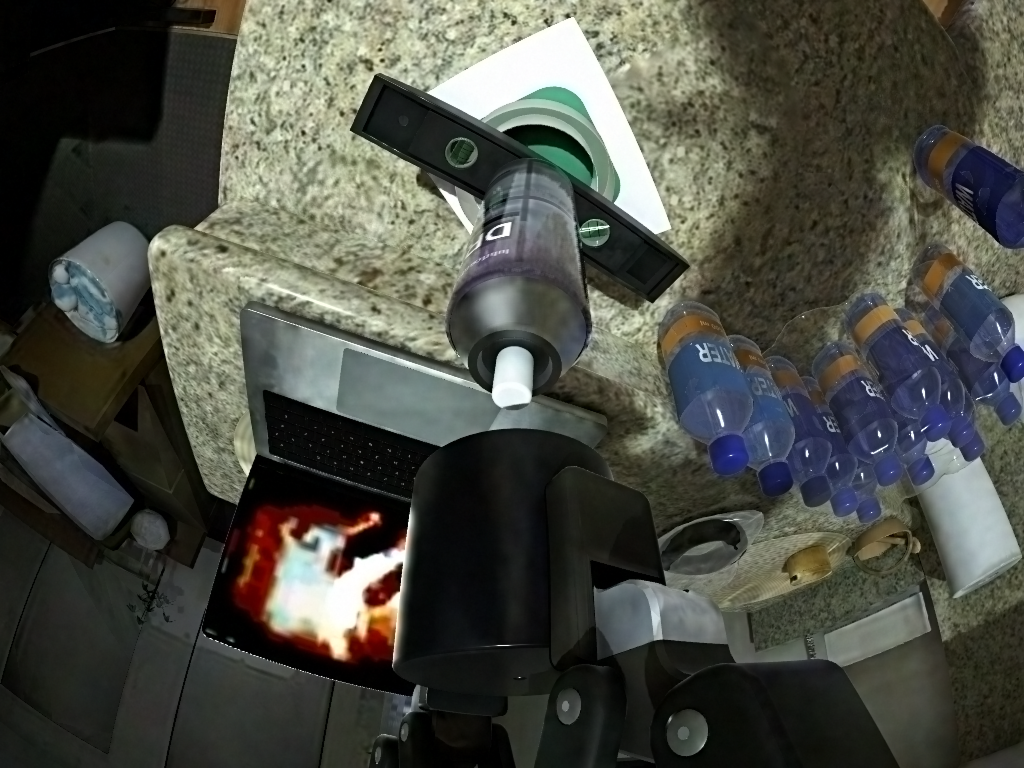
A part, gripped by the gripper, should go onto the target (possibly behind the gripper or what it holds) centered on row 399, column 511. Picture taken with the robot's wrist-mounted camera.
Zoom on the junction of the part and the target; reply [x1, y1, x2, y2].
[380, 270, 730, 620]
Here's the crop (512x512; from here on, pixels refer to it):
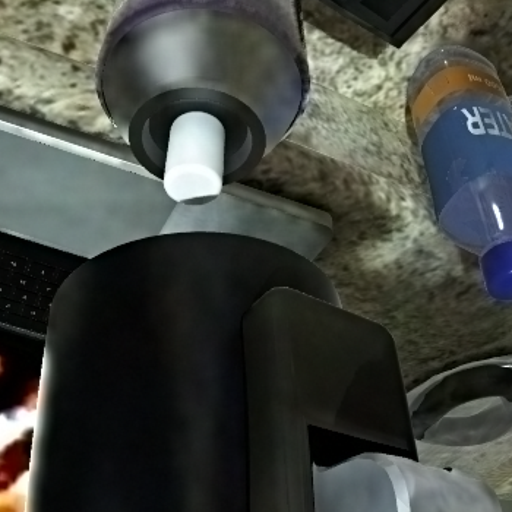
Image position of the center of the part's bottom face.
(195, 331)
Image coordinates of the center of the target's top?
(192, 189)
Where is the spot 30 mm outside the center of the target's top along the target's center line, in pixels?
(180, 317)
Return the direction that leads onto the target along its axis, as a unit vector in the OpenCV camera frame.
[0.07, -0.71, 0.70]
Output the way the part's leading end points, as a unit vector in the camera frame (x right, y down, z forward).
[-0.03, -0.65, 0.76]
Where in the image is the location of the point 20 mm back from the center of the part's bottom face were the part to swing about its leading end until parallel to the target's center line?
(187, 437)
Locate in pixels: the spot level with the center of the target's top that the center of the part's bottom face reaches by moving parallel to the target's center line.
(205, 200)
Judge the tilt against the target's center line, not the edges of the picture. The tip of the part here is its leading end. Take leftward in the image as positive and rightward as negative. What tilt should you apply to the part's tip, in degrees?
-5°
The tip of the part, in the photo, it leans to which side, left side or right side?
left
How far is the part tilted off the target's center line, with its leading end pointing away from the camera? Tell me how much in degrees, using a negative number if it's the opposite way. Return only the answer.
5
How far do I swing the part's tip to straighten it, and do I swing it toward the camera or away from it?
5°, toward the camera
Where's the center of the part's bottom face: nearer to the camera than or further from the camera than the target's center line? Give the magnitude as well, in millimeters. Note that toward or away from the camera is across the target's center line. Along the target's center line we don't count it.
3 mm further
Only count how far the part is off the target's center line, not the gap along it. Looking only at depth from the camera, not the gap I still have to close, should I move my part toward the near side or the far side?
Toward the near side.
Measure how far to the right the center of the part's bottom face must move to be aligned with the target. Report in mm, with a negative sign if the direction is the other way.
-3
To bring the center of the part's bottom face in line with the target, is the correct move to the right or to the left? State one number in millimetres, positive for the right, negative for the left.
-3
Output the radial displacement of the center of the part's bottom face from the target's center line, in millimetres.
4
